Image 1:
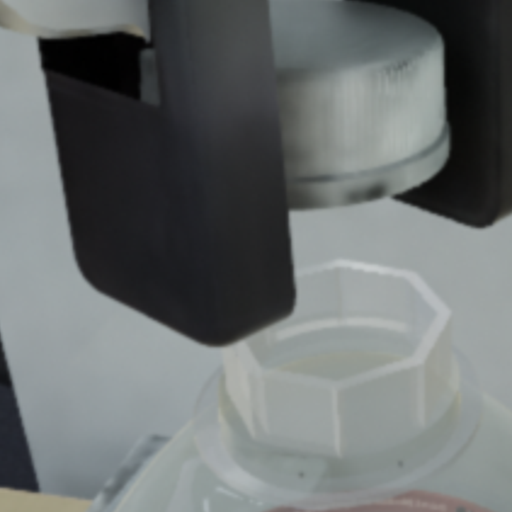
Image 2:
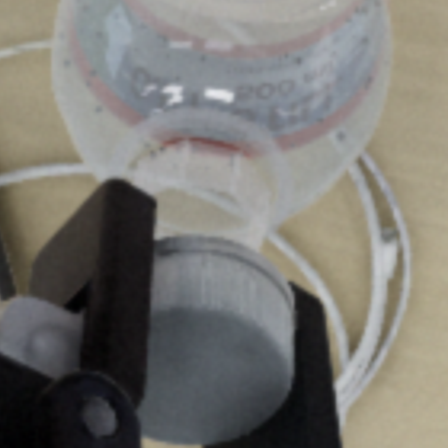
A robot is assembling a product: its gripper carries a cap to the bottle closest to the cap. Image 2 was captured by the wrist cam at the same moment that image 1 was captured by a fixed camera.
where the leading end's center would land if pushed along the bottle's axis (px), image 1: (311, 305)
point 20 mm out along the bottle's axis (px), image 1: (328, 146)
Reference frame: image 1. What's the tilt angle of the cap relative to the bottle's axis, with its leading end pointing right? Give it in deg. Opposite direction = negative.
-1
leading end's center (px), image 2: (193, 309)
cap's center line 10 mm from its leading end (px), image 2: (190, 367)
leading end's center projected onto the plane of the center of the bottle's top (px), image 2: (206, 218)
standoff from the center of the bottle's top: 18 mm
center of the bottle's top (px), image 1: (338, 318)
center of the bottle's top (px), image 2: (192, 232)
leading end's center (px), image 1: (300, 150)
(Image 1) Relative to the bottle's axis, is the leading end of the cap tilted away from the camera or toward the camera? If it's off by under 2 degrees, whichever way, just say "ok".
toward
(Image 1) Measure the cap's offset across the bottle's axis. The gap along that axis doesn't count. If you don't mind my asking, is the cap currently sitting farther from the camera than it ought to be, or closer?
farther
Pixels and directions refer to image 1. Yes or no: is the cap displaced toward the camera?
No
